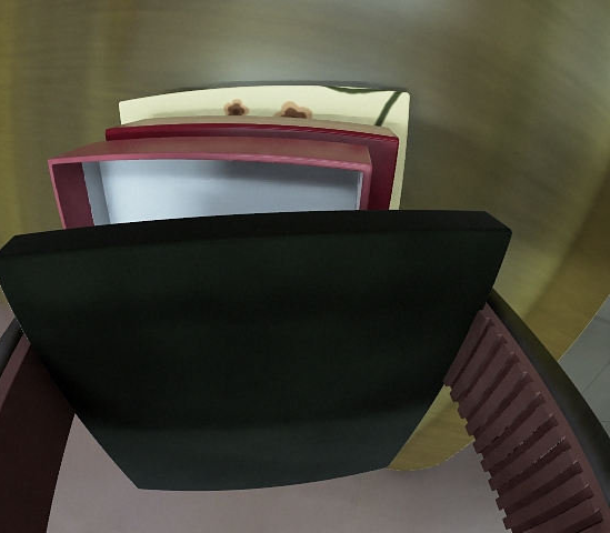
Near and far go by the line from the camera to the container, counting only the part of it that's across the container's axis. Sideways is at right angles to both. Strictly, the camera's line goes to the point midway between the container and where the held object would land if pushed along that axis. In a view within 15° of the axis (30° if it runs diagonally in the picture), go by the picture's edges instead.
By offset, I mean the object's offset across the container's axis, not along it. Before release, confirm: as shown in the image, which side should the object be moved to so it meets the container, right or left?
Left
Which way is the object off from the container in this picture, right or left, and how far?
Right, 24.1 mm
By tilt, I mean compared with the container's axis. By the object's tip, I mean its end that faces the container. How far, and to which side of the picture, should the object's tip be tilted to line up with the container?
20° to the right
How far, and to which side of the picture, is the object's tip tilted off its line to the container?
20° to the left
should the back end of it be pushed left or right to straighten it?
left
